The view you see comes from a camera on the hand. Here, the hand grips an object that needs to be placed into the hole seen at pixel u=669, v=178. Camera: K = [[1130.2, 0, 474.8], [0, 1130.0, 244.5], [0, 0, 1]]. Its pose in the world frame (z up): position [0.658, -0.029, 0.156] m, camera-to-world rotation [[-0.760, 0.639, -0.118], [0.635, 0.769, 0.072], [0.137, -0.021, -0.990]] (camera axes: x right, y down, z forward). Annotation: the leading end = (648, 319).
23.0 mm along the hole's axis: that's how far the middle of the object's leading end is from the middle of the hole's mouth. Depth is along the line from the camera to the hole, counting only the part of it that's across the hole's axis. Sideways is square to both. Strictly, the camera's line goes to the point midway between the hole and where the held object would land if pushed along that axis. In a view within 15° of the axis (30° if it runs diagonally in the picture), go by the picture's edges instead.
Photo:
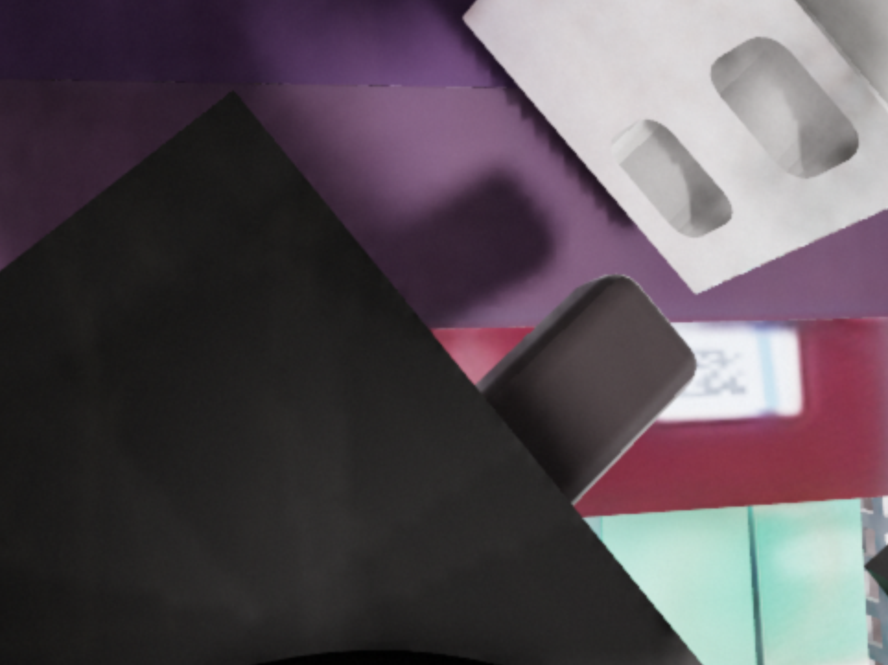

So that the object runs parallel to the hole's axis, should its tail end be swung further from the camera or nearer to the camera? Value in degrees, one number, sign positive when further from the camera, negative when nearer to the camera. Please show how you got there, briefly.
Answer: If it were straight, the object would be seen about 57° from end-on
It's seen about 59° from end-on
Its tail end leans 59 - 57 = 2° further from the camera, so its leading end points nearer to the camera
So: -2

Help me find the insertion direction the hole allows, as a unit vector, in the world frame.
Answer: [-0.92, 0.00, -0.38]

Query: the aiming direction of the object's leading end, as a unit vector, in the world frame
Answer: [-0.94, 0.02, -0.35]

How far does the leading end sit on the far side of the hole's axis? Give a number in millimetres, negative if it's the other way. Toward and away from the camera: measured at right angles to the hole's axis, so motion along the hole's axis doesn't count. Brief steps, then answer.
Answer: Leading end at (648, 319), hole at (669, 178)
Gap along the axis ≈ 23.0 mm
Pushed straight in, it lands at (721, 241)
Its miss has a component of 10.9 px further from the camera
Scale that way ≈ 3.48 px/mm
Offset = 10.9 / 3.48 = 3.1 mm
So: 3.1

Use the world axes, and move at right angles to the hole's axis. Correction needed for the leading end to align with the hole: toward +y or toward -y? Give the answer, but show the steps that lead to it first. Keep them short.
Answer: Move to the right ≈ -14.5 mm, along [-0.08, 0.98, 0.20]
Move further from the camera ≈ -3.1 mm, along [0.38, 0.22, -0.90]
y: -14.5 × 0.98 + -3.1 × 0.22 = -14.9 mm
So: -y

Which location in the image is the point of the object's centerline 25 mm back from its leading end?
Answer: (553, 413)

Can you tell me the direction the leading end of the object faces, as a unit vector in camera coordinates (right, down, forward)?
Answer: [0.68, -0.57, 0.46]

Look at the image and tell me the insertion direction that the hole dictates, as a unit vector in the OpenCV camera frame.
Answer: [0.65, -0.58, 0.49]
